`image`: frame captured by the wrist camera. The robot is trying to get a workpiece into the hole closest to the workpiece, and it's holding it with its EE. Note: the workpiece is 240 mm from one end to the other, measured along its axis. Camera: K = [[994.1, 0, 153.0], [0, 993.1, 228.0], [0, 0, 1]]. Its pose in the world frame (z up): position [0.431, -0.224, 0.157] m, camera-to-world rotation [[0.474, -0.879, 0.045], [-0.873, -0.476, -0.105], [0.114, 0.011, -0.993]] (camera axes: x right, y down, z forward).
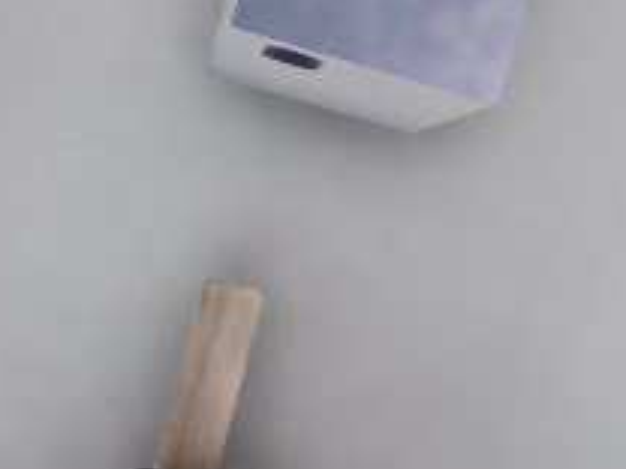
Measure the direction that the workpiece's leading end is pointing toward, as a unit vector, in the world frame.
[0.97, 0.23, -0.01]

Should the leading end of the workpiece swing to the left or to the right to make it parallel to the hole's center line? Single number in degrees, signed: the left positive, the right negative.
-1

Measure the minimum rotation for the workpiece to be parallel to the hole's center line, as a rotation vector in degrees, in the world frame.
[0, 0, -1]
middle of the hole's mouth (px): (292, 58)
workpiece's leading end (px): (235, 284)
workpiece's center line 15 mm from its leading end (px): (204, 396)
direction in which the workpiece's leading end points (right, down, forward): [0.26, -0.96, 0.03]
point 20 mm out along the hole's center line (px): (251, 202)
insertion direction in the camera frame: [0.28, -0.96, 0.02]
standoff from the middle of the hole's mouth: 31 mm
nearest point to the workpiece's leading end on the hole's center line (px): (228, 282)
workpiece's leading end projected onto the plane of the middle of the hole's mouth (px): (300, 56)
